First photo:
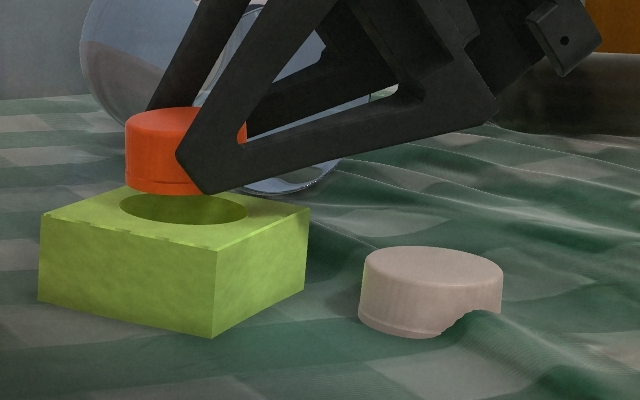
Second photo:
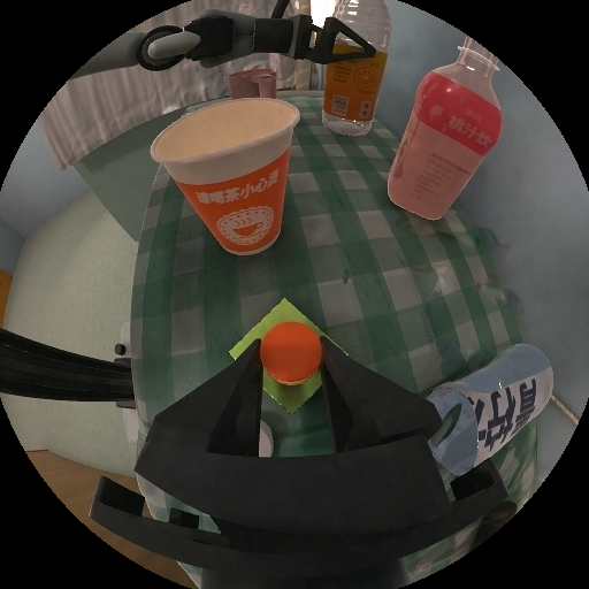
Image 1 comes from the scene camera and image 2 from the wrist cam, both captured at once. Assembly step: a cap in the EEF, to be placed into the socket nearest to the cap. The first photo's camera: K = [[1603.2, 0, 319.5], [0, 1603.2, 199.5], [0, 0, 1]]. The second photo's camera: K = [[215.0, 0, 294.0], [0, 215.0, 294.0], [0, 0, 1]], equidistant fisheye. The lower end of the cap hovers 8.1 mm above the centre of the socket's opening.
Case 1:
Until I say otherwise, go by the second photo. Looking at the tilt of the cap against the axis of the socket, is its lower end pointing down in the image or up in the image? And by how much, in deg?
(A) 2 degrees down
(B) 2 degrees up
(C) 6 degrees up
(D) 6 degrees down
D

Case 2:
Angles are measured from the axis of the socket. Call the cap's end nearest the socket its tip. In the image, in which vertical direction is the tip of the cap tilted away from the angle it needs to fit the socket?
Down

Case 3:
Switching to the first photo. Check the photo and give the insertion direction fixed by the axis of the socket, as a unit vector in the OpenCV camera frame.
[-0.08, 0.97, 0.23]

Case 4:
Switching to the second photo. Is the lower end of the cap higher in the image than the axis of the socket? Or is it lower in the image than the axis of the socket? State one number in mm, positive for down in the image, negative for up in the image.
0.4

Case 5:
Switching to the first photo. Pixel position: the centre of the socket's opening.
(184, 208)

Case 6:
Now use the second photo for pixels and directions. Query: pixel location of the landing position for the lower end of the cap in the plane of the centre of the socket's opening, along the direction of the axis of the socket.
(291, 357)

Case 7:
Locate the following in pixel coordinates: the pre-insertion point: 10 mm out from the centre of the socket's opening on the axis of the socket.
(291, 355)

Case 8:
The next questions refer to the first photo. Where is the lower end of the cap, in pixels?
(187, 178)

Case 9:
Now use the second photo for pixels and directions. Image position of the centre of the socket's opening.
(291, 357)

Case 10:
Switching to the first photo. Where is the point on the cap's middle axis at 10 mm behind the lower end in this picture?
(186, 142)

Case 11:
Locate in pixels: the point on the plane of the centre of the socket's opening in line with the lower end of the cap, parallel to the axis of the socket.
(185, 208)

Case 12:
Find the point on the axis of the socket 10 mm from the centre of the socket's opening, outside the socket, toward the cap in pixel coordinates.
(186, 171)

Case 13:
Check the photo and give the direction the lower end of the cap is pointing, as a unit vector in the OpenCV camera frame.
[0.01, 0.96, 0.27]

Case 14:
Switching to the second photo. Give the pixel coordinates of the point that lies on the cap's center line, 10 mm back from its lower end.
(291, 352)

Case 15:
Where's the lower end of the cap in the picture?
(291, 356)

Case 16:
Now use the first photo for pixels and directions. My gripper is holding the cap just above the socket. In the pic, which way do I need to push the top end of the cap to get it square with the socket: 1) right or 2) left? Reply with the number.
1

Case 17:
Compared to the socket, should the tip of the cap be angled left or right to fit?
Left.

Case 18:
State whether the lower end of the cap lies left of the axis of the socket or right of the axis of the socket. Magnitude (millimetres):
0.5 mm right
